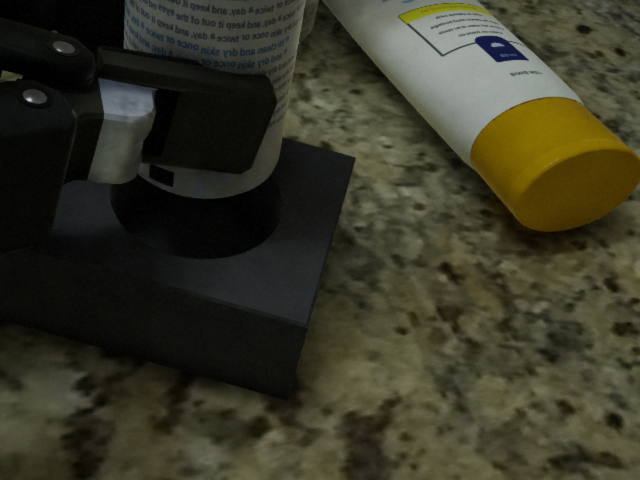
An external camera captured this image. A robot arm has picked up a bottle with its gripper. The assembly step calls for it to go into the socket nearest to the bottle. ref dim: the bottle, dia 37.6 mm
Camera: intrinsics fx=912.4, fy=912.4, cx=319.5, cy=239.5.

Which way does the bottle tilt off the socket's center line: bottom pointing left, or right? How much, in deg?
right, 1 degree
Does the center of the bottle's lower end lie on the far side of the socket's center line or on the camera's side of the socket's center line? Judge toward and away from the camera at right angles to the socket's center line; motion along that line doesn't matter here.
far side
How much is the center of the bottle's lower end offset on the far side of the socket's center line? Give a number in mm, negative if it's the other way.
13.6
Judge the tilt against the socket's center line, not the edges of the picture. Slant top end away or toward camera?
toward
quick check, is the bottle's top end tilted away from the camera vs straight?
yes
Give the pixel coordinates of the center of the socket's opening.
[198, 196]
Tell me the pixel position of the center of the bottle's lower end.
[200, 155]
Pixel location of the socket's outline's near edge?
[190, 258]
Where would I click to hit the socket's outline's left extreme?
[111, 185]
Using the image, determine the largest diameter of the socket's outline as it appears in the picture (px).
173 px
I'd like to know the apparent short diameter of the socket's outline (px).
116 px
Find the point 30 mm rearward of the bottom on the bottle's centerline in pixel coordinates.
[211, 47]
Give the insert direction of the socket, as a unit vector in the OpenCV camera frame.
[-0.18, 0.70, 0.69]
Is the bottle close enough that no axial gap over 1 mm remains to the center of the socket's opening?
yes
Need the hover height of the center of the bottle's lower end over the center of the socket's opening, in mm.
0.9 mm
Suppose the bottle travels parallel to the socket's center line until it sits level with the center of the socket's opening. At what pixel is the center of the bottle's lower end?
[200, 158]
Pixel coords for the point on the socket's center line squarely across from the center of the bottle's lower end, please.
[198, 193]
